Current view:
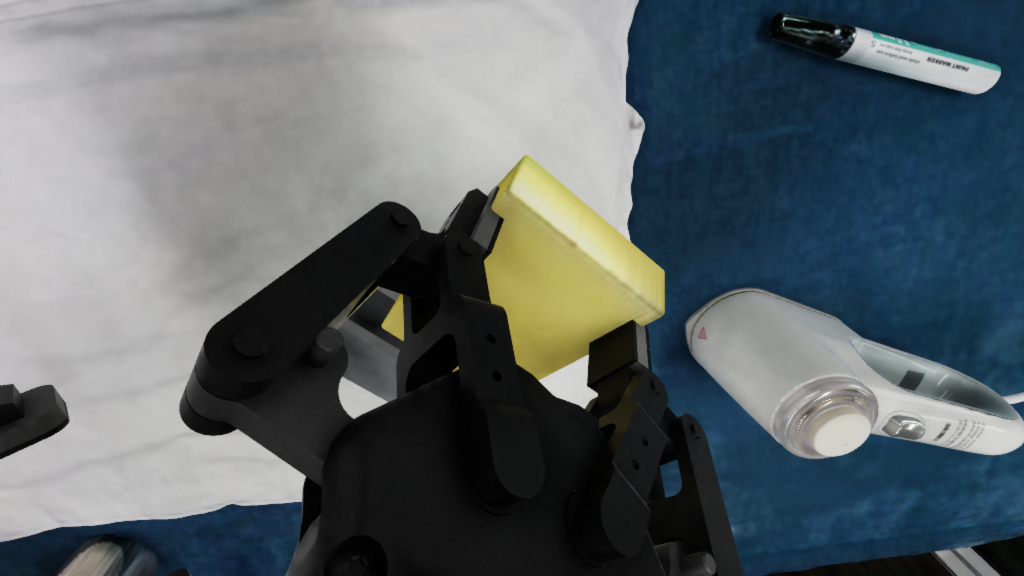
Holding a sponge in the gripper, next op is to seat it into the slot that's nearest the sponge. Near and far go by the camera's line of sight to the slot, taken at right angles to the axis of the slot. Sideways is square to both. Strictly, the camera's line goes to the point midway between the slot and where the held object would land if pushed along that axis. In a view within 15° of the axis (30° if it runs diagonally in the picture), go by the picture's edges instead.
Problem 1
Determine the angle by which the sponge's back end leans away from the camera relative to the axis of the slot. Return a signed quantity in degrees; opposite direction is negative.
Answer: 1

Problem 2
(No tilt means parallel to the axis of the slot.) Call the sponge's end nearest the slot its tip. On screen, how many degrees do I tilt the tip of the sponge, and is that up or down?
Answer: 2°, up

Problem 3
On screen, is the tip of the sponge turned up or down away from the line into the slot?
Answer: down

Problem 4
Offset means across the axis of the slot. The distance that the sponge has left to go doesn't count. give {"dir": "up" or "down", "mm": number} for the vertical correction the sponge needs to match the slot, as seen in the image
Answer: {"dir": "up", "mm": 22}
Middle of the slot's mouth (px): x=406, y=330
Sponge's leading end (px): x=450, y=347
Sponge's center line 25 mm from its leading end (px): x=476, y=327
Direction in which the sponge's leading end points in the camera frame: [-0.58, 0.47, 0.66]
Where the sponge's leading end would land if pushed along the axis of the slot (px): x=420, y=368
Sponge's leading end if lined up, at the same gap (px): x=433, y=305
